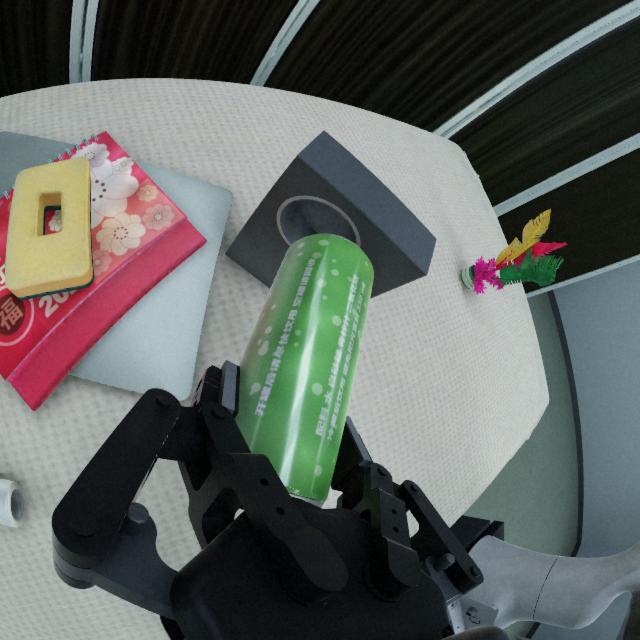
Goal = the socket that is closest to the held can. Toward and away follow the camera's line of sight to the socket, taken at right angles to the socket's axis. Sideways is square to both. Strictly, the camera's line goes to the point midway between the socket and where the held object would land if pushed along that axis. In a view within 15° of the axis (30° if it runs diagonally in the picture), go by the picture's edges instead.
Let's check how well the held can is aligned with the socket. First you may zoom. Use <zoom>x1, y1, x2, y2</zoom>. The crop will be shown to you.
<zoom>130, 90, 490, 450</zoom>
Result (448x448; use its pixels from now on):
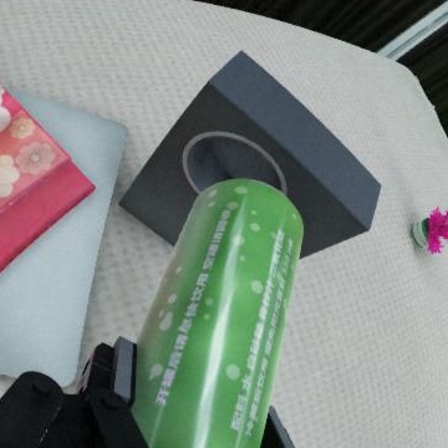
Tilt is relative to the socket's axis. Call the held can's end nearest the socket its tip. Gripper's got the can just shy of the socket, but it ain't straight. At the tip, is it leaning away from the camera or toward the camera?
Away
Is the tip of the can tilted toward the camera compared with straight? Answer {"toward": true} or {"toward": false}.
{"toward": false}
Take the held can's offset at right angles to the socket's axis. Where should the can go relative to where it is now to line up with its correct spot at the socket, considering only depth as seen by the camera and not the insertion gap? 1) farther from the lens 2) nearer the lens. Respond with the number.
1
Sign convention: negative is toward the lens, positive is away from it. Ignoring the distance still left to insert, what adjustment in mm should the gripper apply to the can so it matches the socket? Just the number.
15
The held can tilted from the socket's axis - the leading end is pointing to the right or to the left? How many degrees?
Left, 8 degrees
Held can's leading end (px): [250, 214]
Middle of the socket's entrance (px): [232, 178]
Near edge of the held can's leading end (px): [270, 183]
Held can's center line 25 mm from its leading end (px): [238, 252]
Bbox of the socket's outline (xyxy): [186, 136, 281, 215]
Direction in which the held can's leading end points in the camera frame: [0.23, -0.81, 0.54]
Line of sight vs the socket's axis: 49 degrees
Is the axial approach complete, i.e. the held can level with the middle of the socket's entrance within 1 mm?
No
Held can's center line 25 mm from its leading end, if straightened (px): [229, 251]
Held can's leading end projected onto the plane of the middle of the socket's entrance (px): [269, 180]
